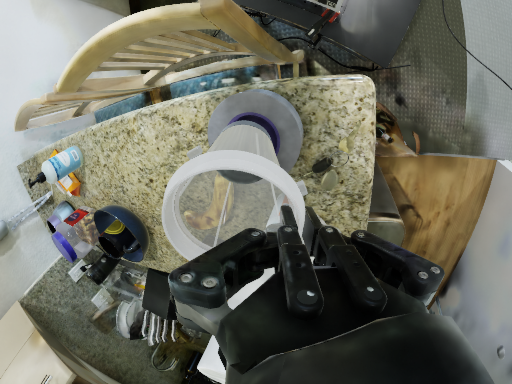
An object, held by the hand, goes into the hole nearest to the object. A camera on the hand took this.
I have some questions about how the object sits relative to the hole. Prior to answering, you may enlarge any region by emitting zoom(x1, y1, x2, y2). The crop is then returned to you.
zoom(120, 50, 320, 250)
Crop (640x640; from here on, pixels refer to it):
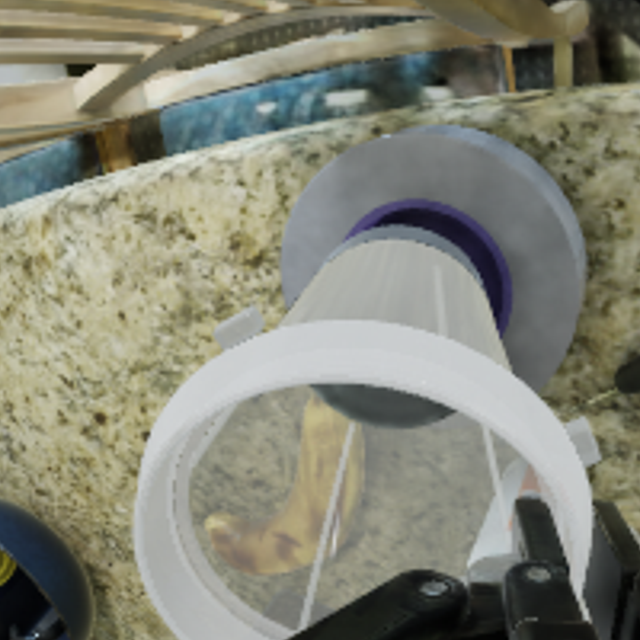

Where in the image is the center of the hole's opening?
[420, 290]

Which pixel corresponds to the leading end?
[398, 309]

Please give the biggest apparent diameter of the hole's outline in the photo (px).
167 px

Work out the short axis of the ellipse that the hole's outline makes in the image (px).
150 px

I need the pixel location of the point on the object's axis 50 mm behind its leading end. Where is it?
[389, 362]

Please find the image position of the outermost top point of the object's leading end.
[396, 224]

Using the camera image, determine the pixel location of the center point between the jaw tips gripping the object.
[561, 537]

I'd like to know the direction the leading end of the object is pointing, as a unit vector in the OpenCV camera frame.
[0.01, -0.53, 0.85]

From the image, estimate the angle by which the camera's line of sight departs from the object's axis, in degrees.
21 degrees

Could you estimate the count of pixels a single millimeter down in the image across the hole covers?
2.1

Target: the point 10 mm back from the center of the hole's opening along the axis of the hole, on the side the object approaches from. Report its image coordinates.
[413, 297]

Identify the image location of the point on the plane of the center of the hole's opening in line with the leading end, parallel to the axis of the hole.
[425, 283]

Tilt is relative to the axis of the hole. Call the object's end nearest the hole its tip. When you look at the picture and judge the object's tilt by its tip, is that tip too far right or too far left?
The tip is too far left.

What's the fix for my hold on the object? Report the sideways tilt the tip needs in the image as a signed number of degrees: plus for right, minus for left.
16°

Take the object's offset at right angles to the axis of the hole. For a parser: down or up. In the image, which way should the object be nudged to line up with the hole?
down

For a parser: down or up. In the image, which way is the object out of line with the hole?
up
